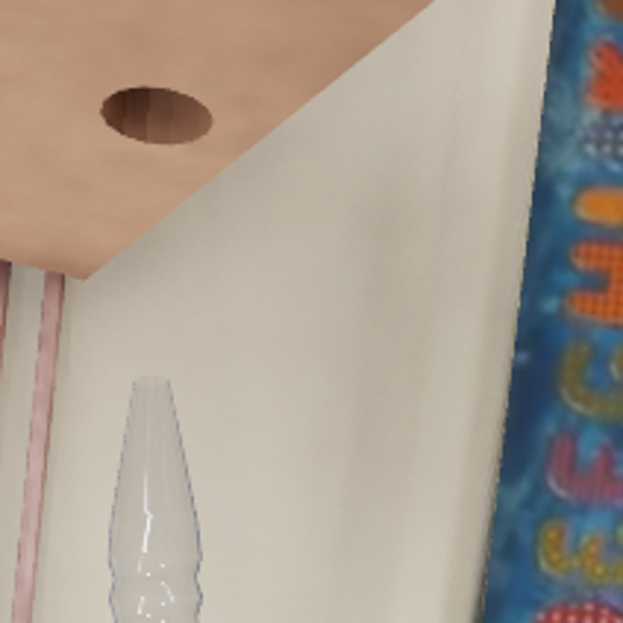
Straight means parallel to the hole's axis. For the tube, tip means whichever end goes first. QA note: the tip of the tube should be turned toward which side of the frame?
Right

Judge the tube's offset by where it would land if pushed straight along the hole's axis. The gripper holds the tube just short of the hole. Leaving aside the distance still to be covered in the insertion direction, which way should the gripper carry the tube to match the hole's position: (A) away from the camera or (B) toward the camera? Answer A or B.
A

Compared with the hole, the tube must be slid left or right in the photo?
Left

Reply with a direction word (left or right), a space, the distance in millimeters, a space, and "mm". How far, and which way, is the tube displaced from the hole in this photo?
right 2.1 mm
